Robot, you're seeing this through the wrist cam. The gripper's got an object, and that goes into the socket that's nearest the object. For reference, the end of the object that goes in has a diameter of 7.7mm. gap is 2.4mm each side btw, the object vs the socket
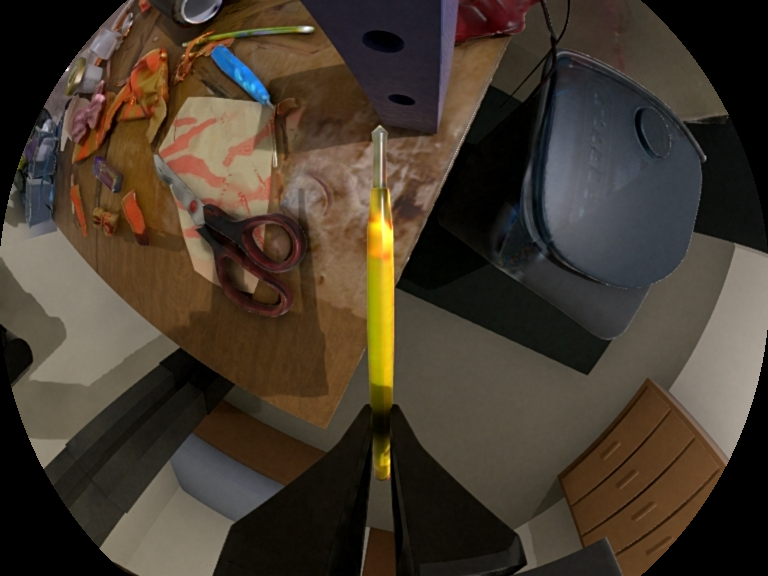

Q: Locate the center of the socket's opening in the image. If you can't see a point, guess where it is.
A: (383, 42)
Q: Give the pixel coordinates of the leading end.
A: (379, 125)
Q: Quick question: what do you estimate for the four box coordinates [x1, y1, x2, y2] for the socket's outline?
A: [361, 30, 405, 52]
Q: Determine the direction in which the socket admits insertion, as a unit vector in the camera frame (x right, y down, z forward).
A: [0.21, -0.92, -0.32]
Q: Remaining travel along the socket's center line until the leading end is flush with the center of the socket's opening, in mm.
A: 26.2 mm
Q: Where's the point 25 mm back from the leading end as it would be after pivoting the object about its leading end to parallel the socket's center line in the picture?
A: (361, 209)
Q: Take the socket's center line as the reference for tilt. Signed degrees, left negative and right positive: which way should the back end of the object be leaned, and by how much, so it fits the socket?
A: -12°
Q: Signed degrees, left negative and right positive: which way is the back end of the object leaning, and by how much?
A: +12°
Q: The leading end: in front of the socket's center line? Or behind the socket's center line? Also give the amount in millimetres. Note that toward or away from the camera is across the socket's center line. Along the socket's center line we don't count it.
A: 3.1 mm behind
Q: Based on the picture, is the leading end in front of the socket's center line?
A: no
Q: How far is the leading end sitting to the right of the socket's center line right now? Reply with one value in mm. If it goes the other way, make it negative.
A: 5.0
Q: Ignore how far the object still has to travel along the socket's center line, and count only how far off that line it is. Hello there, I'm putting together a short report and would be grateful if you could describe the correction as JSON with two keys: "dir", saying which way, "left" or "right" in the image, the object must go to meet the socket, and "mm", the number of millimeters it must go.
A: {"dir": "left", "mm": 5.0}
